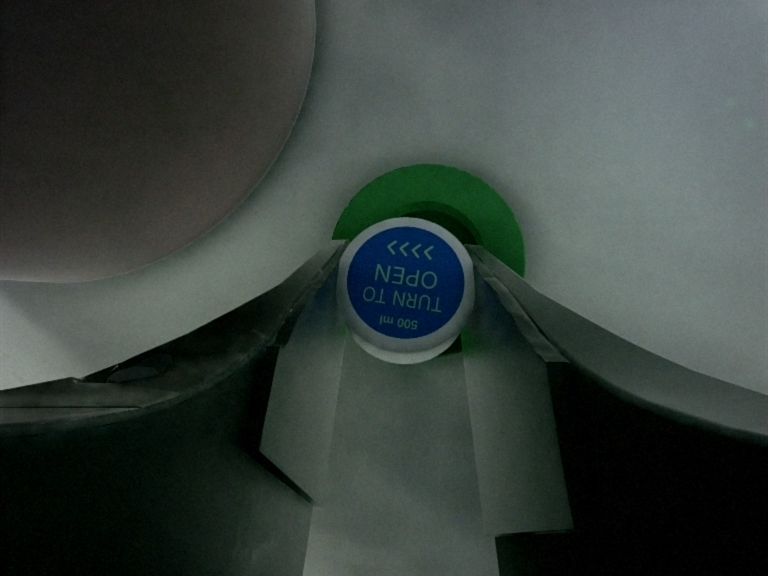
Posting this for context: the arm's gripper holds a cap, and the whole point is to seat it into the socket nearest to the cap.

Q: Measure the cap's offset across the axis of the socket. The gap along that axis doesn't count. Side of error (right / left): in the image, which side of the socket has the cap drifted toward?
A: Left
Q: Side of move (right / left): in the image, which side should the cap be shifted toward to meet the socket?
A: Right
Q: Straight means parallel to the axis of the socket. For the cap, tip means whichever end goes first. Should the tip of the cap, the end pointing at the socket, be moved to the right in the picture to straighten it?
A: Yes
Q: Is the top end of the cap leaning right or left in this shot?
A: Right.
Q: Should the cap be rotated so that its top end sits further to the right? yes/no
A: no
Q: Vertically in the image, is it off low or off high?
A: Low
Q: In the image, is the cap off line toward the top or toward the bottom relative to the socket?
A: Toward the bottom
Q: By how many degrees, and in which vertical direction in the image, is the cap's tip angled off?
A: 11° down
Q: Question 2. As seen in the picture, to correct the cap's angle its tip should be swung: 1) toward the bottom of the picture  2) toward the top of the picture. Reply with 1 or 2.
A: 2
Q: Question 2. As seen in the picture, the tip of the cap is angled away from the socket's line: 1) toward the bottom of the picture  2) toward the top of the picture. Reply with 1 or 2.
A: 1
